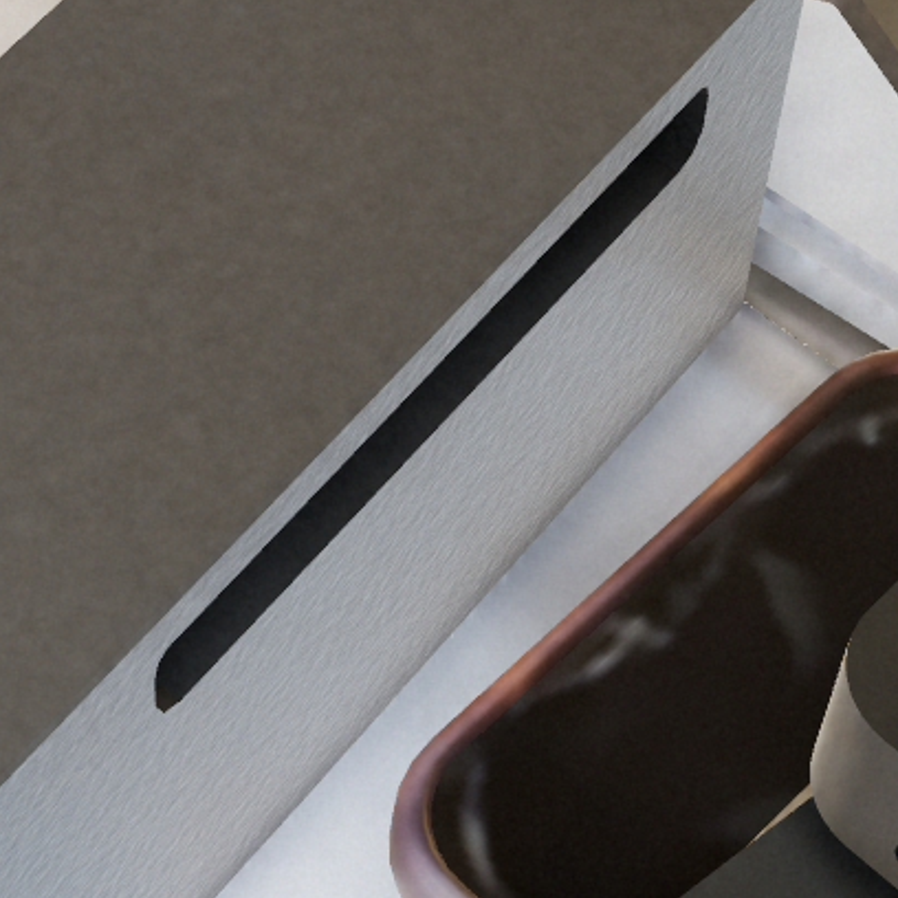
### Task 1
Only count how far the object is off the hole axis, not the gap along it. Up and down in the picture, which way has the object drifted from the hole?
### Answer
Down
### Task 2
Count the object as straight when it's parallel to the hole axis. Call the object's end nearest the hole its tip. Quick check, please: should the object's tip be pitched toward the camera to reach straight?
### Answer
Yes
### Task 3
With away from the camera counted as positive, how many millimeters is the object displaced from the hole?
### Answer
8.0 mm
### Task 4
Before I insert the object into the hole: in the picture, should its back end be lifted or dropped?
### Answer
Lifted
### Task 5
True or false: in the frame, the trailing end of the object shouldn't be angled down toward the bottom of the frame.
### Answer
True
